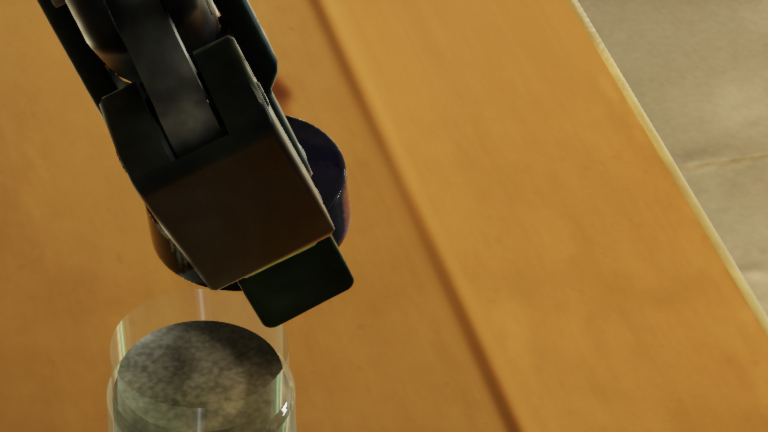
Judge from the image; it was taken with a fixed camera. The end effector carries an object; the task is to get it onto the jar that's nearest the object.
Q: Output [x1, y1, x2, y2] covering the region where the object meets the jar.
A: [90, 22, 500, 432]
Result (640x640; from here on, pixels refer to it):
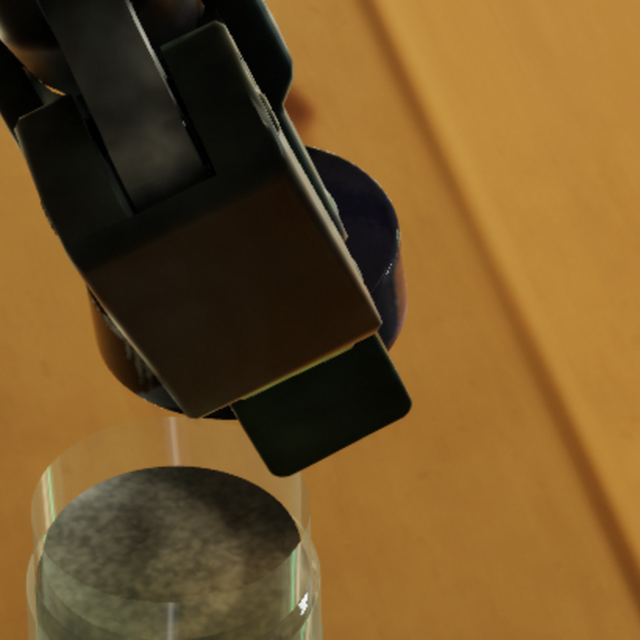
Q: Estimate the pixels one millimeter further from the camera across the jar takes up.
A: 4.8
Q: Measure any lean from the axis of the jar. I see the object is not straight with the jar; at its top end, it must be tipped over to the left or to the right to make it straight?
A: It must be tipped to the right.
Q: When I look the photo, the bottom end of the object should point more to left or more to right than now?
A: left
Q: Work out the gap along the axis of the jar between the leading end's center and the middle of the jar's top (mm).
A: 28 mm
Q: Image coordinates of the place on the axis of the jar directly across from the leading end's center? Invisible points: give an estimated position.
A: (167, 401)
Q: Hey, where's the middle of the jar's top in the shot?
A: (172, 550)
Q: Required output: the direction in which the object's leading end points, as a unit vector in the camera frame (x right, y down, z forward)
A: [0.08, 0.73, 0.68]
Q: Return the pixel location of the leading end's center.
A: (251, 310)
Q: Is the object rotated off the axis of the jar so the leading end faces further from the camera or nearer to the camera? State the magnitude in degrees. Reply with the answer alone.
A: further, 4 degrees
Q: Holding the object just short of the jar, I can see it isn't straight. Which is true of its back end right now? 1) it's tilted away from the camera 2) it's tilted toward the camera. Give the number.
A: 2
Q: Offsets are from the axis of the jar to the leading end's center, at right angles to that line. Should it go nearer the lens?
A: Yes
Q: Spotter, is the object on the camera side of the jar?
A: No
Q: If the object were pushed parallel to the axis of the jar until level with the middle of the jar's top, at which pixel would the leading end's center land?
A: (253, 458)
